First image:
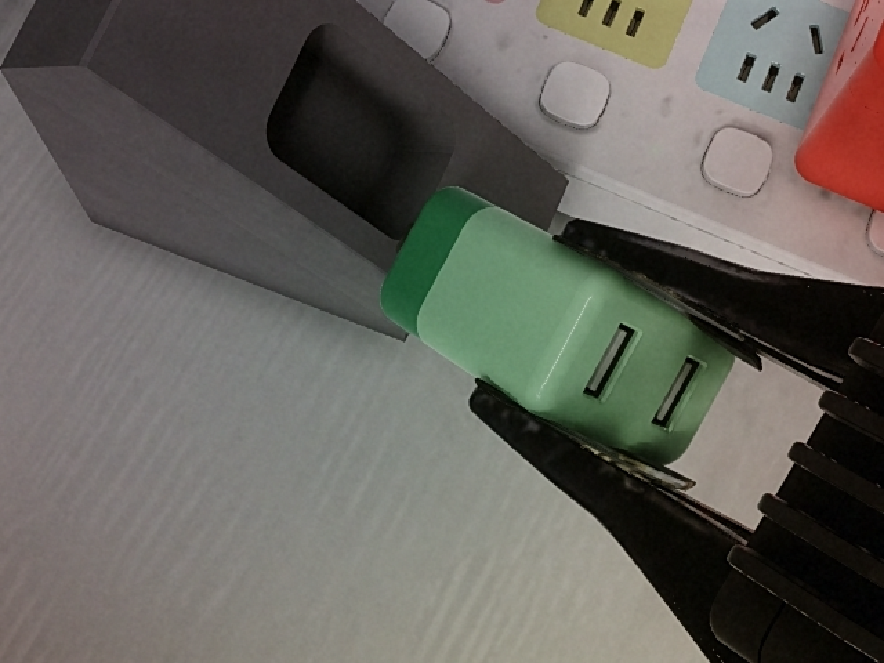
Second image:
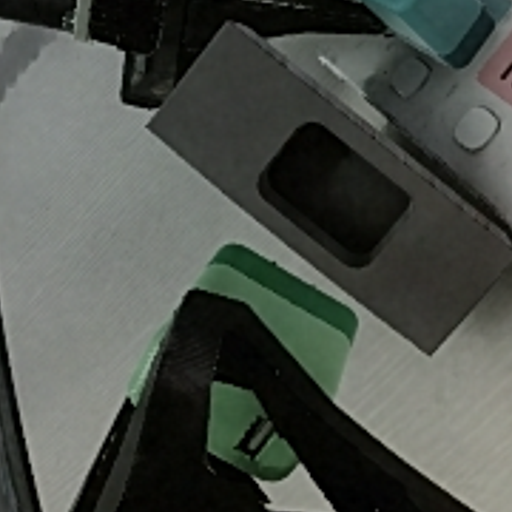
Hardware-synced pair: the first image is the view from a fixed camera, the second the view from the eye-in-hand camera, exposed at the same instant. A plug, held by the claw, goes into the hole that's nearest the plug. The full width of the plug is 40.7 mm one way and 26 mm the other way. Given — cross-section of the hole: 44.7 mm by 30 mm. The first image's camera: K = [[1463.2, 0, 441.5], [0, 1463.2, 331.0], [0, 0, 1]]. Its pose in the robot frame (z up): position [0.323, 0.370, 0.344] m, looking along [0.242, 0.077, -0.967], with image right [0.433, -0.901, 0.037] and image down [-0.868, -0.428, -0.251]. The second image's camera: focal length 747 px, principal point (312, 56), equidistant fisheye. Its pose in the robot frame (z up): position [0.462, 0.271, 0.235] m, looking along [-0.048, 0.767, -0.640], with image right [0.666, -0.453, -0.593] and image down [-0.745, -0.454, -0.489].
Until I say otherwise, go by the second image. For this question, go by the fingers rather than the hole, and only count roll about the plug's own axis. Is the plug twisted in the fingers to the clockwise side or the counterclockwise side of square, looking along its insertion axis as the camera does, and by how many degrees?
the counterclockwise side, 2 degrees
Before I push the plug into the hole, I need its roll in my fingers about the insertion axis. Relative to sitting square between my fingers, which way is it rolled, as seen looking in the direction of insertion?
Counterclockwise
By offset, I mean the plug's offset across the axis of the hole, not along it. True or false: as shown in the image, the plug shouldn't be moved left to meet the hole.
True
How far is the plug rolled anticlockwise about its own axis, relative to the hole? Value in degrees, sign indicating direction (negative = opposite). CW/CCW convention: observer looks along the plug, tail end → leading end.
8
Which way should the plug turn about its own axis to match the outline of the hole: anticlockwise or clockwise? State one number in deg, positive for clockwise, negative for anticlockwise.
8
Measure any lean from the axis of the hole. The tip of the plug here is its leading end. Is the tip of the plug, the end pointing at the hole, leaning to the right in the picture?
Yes
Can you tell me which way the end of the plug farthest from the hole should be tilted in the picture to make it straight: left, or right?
Right
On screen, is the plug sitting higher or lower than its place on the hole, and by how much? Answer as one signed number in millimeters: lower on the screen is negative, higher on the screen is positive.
-19.6 mm
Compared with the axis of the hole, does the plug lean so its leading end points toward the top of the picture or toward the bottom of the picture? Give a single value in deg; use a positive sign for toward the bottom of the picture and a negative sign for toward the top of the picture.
-14
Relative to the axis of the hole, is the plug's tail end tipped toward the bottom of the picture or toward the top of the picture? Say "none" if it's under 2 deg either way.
down
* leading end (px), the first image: (427, 248)
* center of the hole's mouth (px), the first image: (366, 135)
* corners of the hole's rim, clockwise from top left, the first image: (320, 10), (464, 128), (408, 251), (255, 143)
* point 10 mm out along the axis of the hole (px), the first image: (397, 136)
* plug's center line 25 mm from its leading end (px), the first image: (506, 296)
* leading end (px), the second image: (290, 279)
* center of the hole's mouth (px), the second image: (334, 196)
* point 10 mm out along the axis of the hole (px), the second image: (331, 201)
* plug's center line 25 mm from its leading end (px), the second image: (266, 327)
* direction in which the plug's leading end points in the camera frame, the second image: [0.22, -0.21, 0.95]
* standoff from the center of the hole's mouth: 27.8 mm
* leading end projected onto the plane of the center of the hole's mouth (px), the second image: (302, 256)
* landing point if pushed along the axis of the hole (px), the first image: (338, 238)
